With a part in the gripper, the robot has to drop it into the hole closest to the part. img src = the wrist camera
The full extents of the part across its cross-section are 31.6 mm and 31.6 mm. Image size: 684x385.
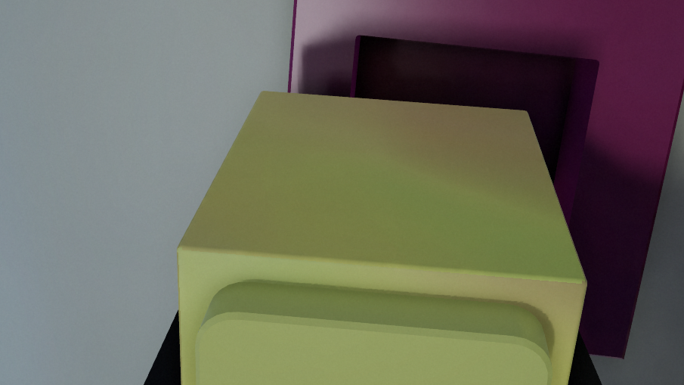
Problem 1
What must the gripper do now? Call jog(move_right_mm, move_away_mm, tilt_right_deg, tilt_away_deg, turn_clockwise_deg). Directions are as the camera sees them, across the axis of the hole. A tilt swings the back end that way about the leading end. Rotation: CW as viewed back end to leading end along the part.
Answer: jog(10.4, -2.2, 1, -5, 2)

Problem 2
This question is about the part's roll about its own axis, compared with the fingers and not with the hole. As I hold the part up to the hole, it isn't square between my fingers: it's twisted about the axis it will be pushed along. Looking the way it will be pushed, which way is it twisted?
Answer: Clockwise

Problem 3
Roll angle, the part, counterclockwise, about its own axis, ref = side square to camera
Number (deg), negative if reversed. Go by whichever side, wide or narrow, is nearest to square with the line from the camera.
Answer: 0
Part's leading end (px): [383, 219]
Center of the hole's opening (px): [460, 163]
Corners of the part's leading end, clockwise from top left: [260, 89], [528, 109], [495, 335], [257, 314]
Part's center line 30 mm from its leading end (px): [371, 366]
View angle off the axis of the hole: 18°
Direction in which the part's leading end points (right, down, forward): [0.07, -0.40, 0.91]

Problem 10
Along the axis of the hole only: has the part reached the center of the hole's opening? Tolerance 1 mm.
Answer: No
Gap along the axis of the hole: 14.8 mm
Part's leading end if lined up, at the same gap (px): [467, 199]
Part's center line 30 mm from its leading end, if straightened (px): [373, 340]
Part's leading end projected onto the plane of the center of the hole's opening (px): [387, 180]
